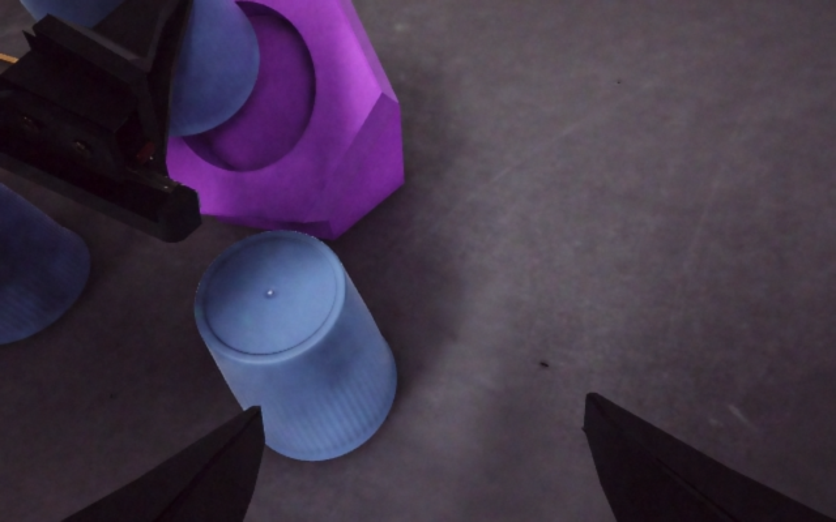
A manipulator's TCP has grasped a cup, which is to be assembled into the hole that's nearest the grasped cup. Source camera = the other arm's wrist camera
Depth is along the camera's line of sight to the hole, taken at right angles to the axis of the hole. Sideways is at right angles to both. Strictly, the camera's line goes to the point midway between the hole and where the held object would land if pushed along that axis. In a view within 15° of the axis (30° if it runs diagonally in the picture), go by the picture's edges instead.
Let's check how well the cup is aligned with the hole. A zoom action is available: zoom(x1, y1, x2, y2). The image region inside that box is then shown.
zoom(0, 0, 410, 410)
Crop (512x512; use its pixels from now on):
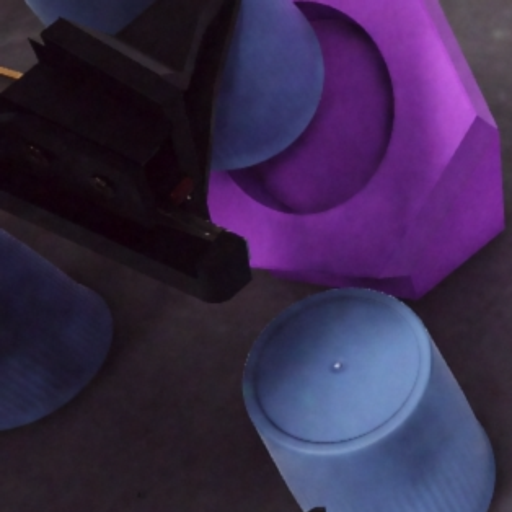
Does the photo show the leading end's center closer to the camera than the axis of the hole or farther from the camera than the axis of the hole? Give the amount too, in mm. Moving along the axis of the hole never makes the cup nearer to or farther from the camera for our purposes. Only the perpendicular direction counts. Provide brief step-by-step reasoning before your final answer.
Leading end at [219, 72], hole at [298, 110]
Gap along the axis ≈ 18.2 mm
Pushed straight in, it lands at [247, 83]
Its miss has a component of 56.1 px farther from the camera
Scale that way ≈ 2.08 px/mm
Offset = 56.1 / 2.08 = 27.0 mm
Answer: Farther, 27.0 mm
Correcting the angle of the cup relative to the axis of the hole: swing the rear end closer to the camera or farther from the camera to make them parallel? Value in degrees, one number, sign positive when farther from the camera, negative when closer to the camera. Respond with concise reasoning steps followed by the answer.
Leading end at [219, 72]
10 mm back along its center line: [210, 59]
If it were straight, that would be at [202, 65]
The difference has a component of 4.8 px closer to the camera
At about 2.24 px/mm, that's 4.8 / 2.24 = 2.1 mm
Its rear end leans asin(2.1 / 10) = 12° that way, so its leading end points farther from the camera
Answer: 12
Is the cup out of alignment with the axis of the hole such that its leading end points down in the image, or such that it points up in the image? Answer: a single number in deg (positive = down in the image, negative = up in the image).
18
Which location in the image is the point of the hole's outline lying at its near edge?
[388, 144]
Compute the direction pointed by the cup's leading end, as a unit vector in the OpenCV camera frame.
[-0.10, 0.10, 0.99]
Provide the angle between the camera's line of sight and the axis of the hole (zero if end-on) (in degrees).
33 deg
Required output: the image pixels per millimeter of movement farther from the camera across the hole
2.1
